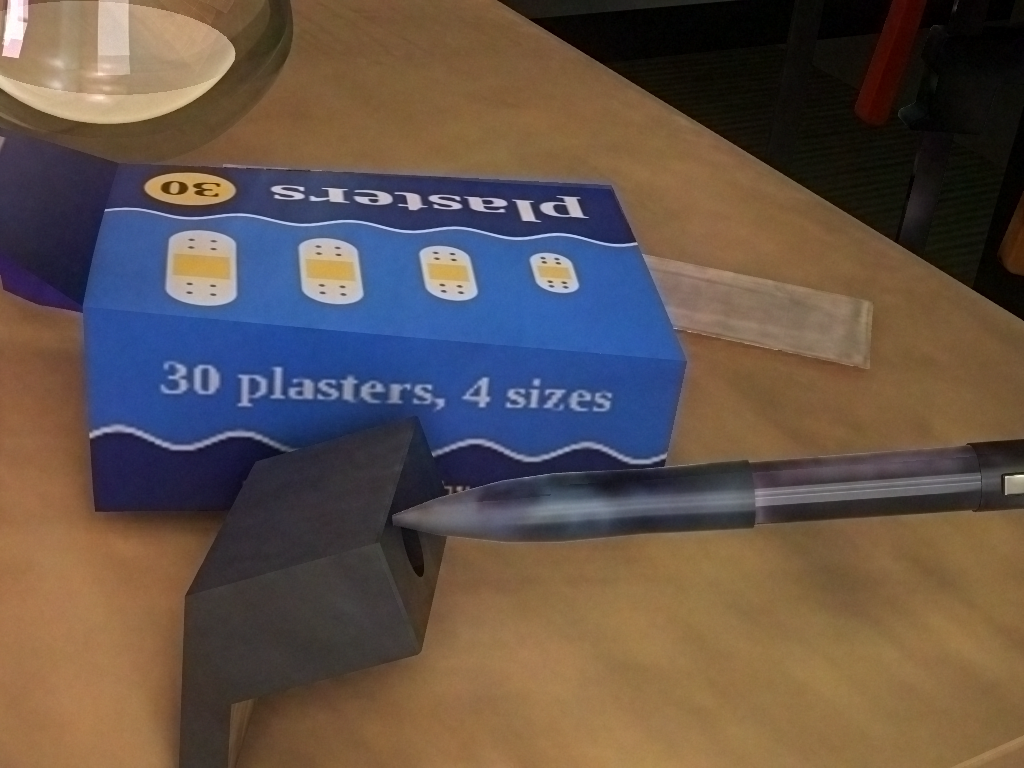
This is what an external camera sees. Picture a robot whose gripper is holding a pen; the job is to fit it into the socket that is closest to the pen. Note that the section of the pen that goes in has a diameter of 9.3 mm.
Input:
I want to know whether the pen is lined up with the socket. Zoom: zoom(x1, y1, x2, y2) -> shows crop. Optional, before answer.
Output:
zoom(270, 310, 630, 670)
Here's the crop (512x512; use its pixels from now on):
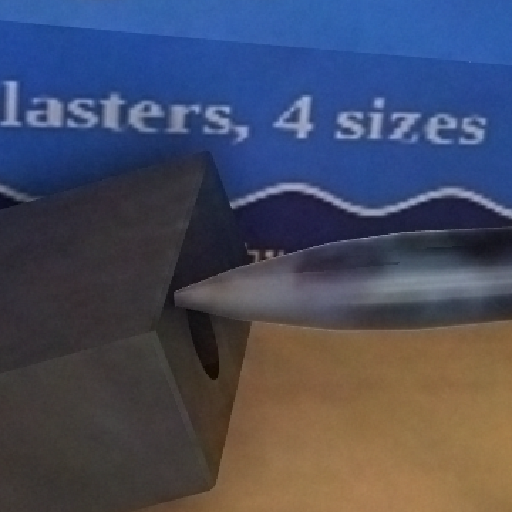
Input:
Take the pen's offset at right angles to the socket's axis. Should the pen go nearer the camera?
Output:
No
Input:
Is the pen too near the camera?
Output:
Yes
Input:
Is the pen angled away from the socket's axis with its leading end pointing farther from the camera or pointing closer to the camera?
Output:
closer
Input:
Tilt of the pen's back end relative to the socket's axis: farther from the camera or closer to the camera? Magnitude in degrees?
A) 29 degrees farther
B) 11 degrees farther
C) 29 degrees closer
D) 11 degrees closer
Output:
B
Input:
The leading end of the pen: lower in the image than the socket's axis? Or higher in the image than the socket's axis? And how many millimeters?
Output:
higher, 4.2 mm
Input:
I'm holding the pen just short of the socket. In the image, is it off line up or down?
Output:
up
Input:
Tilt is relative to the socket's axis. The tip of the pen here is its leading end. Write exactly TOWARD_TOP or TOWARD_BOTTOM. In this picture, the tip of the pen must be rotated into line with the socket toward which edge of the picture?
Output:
TOWARD_BOTTOM
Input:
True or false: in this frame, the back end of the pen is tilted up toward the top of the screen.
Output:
False
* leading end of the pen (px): (174, 298)
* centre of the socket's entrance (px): (202, 333)
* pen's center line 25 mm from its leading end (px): (426, 280)
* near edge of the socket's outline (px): (191, 337)
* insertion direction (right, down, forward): [-0.95, 0.28, 0.16]
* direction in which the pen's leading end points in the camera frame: [-1.00, 0.07, -0.01]
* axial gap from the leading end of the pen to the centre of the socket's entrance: 0.5 mm
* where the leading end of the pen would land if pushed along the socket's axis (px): (169, 300)
